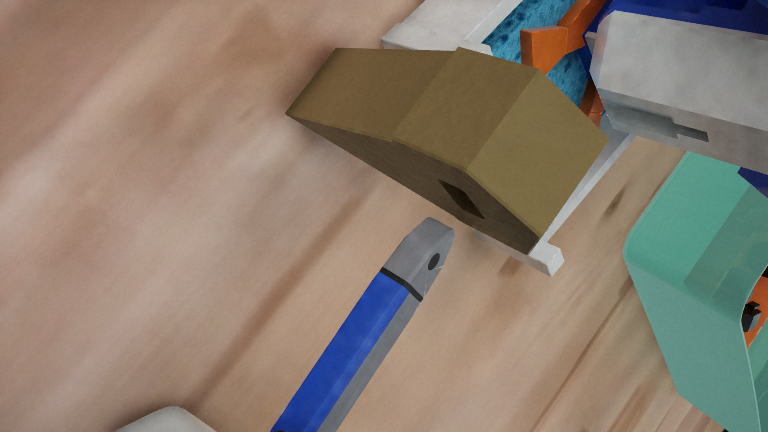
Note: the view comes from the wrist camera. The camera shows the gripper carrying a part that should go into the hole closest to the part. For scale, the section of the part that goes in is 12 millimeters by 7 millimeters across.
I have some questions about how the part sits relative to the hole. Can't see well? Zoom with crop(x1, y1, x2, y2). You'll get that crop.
crop(230, 100, 510, 380)
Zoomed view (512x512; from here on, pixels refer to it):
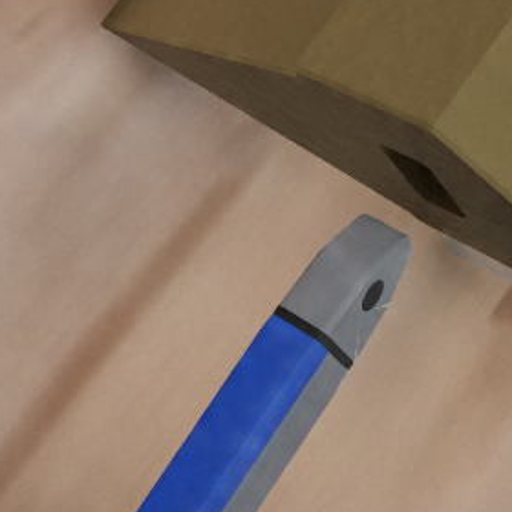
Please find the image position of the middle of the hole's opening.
(424, 182)
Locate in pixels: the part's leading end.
(389, 226)
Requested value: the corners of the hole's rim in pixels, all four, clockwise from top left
(376, 141), (427, 165), (470, 221), (421, 197)
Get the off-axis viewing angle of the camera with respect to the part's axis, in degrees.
79°
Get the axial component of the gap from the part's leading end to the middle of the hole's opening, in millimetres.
6.0 mm
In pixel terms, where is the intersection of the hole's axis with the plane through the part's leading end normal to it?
(393, 225)
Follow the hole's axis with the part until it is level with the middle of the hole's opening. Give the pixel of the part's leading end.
(419, 184)
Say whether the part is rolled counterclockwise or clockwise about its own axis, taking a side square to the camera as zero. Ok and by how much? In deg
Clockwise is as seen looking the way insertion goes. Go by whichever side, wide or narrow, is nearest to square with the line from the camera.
counterclockwise, 25°
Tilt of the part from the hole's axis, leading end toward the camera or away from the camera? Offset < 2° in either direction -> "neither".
neither
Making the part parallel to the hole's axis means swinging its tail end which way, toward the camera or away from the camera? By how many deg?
away, 1°
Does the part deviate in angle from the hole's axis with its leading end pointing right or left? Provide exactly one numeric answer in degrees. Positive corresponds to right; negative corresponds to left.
-2
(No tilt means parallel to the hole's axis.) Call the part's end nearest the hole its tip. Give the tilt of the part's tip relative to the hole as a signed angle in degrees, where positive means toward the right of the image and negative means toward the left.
-2°
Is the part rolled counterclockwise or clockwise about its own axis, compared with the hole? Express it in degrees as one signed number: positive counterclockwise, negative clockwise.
-12
